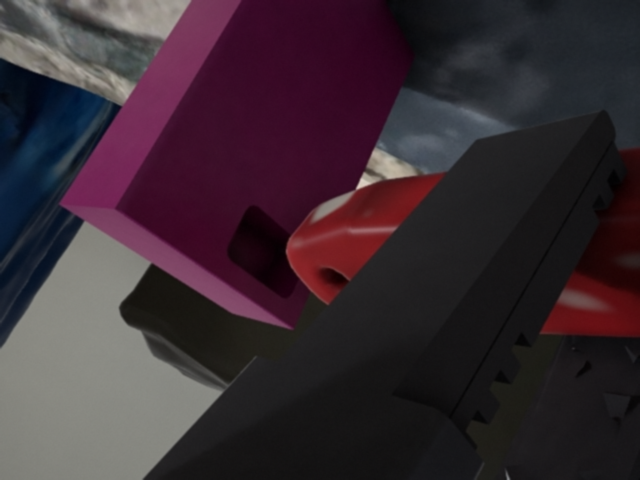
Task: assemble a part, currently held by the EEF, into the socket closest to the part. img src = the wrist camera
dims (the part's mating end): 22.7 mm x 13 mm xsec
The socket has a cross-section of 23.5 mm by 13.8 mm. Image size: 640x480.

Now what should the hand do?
Tilt the part's tail end 6 deg down in the image and 12 deg away from the camera, pivoting on its leading end. Roll it 15 deg counterclockwise, as seen from its tail end. Move the part 1.9 mm away from the camera. Then guide it straight in.
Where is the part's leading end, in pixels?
[316, 260]
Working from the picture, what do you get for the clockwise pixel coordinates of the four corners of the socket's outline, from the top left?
[251, 200], [310, 252], [288, 302], [223, 254]
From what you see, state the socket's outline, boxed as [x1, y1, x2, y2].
[223, 200, 310, 302]
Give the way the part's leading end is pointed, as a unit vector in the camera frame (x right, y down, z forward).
[-0.59, 0.06, 0.80]
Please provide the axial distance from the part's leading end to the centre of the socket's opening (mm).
16.2 mm
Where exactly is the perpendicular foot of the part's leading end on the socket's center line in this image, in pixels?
[322, 261]
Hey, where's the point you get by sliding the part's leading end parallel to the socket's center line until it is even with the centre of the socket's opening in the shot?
[264, 253]
